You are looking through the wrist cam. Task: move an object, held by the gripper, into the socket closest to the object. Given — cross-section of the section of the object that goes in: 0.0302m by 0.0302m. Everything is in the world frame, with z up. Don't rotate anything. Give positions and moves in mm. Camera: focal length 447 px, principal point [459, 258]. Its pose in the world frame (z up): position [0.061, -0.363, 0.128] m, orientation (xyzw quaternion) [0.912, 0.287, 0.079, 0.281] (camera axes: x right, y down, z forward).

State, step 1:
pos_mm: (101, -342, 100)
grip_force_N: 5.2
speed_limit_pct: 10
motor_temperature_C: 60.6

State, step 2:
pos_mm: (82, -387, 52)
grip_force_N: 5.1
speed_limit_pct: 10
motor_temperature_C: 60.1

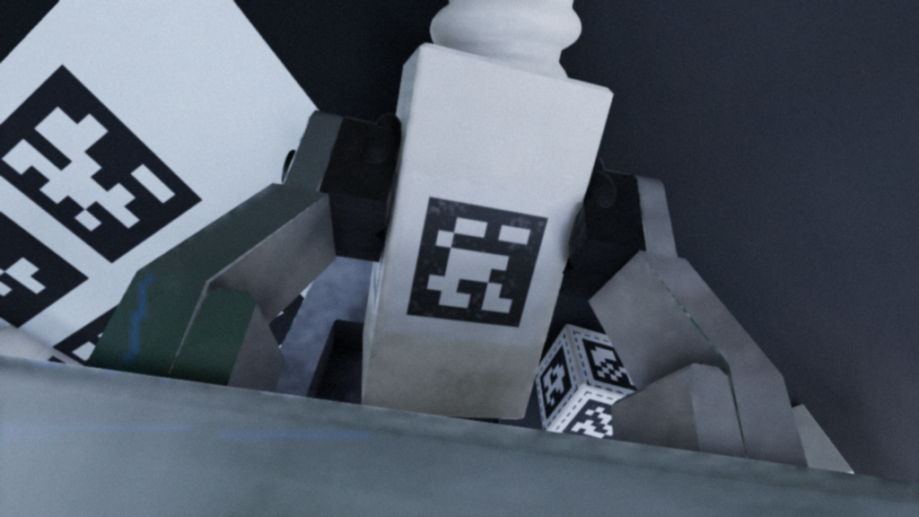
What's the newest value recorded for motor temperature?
60.1 C

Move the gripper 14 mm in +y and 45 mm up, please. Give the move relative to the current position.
(0, 14, 45)

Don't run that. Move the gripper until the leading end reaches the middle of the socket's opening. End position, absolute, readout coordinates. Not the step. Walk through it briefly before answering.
Now at (82, -387, 52)
Move by (-5, -10, -3)
x: 82 - 5 = 77
y: -387 - 10 = -397
z: 52 - 3 = 49
Answer: (77, -397, 49)
